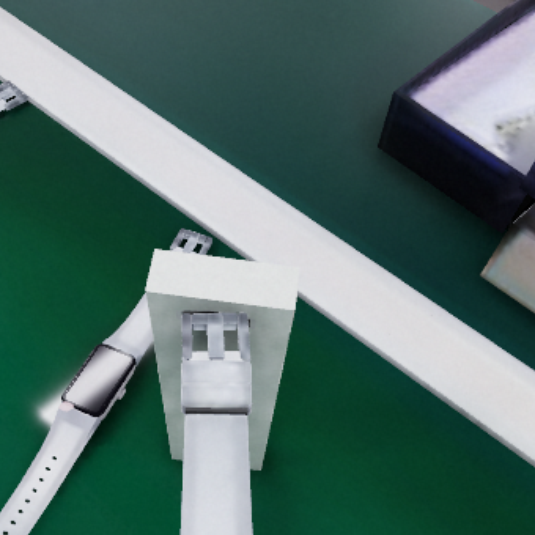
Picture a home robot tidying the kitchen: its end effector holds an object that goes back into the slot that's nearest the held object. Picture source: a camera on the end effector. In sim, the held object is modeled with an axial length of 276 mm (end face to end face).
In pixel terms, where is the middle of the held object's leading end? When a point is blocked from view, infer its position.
(215, 313)
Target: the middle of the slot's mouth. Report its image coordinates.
(215, 317)
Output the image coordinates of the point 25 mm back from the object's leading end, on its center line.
(214, 380)
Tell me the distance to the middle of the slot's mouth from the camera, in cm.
17.2 cm
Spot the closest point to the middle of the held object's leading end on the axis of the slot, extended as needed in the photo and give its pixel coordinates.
(214, 322)
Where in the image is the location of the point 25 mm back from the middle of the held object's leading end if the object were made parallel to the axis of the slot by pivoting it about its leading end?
(203, 380)
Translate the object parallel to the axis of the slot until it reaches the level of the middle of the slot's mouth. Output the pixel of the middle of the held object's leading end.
(216, 308)
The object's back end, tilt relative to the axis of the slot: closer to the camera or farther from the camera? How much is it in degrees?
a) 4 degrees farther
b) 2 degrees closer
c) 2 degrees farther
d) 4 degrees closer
b
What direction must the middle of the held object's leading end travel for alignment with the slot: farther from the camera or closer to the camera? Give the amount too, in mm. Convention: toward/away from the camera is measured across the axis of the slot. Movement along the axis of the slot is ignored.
3.6 mm farther
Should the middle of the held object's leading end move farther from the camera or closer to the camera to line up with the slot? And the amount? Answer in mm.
3.6 mm farther
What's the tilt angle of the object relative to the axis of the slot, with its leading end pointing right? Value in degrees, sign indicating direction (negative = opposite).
-7
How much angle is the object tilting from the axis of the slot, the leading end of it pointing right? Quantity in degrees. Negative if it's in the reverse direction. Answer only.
-7
